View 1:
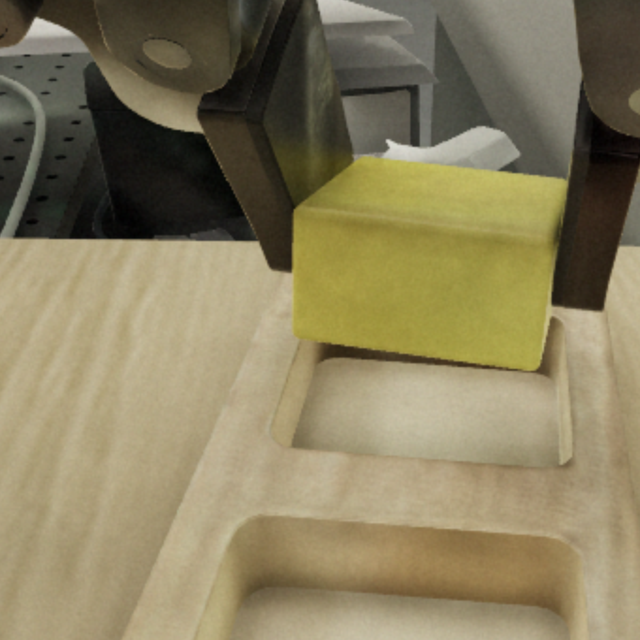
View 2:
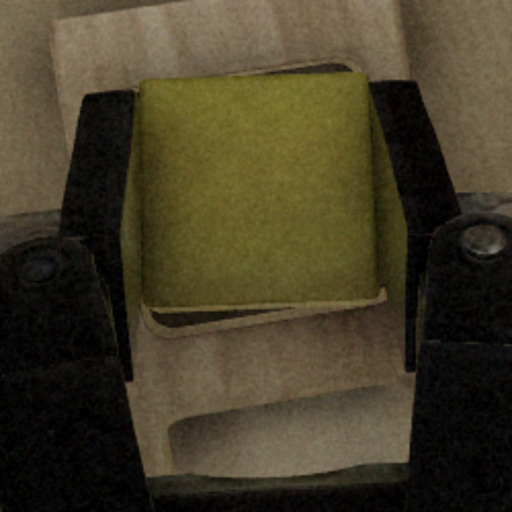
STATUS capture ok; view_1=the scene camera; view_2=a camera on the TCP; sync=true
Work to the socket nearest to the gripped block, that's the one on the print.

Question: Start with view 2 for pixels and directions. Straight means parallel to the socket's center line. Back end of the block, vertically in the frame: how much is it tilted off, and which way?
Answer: 9°, up
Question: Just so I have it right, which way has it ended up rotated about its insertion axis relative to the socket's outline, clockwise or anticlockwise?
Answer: Clockwise
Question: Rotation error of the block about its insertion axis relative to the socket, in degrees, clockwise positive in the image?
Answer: +7
